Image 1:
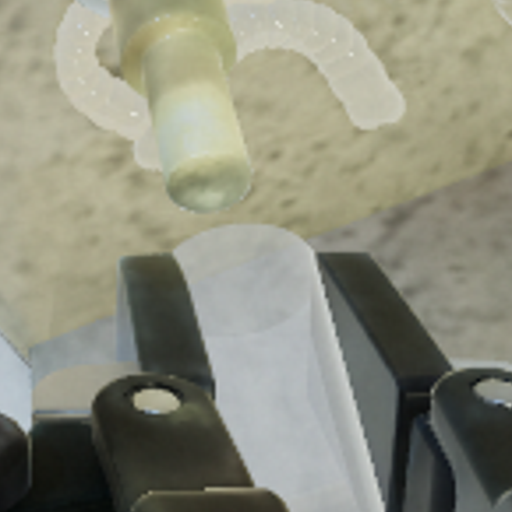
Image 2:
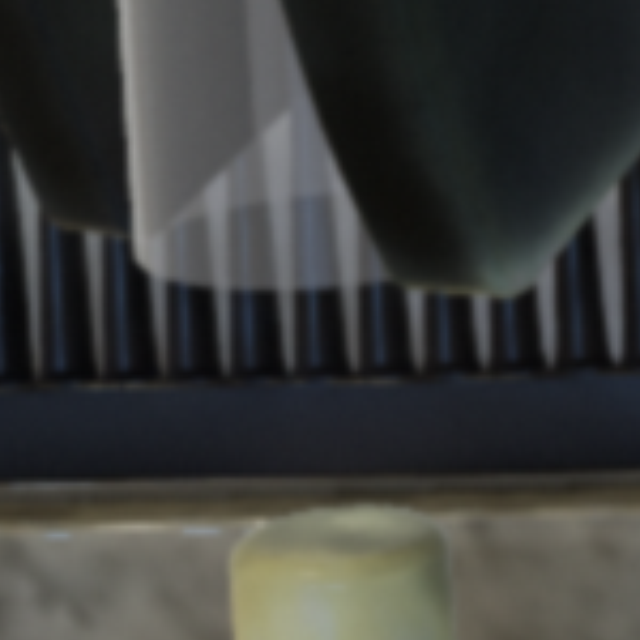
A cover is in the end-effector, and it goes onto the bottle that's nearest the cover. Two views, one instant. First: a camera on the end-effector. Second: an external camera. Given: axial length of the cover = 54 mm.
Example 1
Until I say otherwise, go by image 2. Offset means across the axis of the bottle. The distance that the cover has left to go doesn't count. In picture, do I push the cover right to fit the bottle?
No

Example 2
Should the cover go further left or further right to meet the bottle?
left

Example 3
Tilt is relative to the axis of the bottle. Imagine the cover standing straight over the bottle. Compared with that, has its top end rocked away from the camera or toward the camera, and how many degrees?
Toward the camera, 3 degrees.

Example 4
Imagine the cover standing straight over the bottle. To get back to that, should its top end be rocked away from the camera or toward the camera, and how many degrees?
Away from the camera, 3 degrees.

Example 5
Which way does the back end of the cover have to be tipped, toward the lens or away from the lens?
Away from the lens

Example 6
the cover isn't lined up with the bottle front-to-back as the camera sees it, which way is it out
back, away from the camera

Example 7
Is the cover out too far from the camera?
Yes
